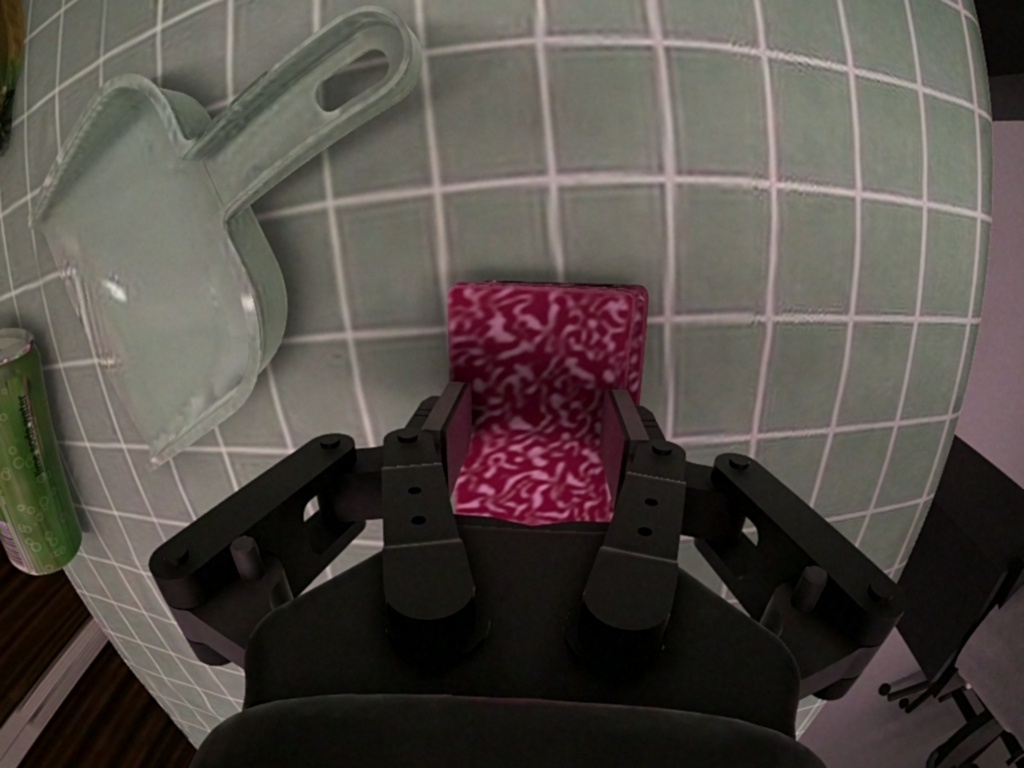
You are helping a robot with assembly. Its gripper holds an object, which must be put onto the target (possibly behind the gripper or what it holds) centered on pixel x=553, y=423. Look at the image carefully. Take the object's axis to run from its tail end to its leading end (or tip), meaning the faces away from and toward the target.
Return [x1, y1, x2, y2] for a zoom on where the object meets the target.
[340, 180, 850, 690]
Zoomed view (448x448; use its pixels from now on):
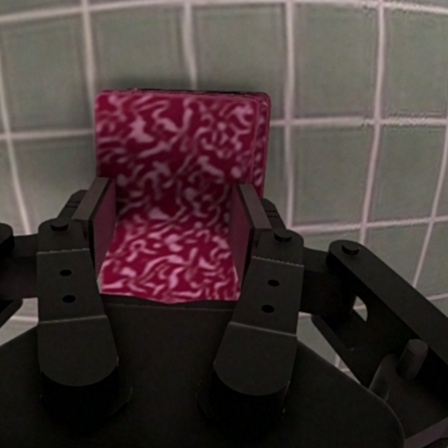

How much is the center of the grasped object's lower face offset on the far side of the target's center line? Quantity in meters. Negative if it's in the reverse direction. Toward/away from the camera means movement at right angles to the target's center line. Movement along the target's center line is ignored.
-0.0034

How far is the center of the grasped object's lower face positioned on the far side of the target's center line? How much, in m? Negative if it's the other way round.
-0.0034

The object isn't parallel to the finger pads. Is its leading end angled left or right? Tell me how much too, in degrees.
Hard to tell from this view: probably between 8° left and 32° right. I'd look again from closer, or from another side.

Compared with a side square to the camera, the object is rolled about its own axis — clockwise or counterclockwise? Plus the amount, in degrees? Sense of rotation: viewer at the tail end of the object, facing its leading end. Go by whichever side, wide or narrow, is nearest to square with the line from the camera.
1° clockwise

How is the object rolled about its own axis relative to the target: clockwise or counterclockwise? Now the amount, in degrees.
1° clockwise

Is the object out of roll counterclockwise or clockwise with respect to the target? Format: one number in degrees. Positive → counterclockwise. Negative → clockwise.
-1
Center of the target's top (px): (187, 213)
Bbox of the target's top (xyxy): [110, 97, 271, 304]
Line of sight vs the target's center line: 26°
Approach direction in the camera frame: [0.05, -0.37, 0.93]
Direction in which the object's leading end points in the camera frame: [0.06, -0.39, 0.92]
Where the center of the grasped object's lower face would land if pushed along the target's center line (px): (173, 205)
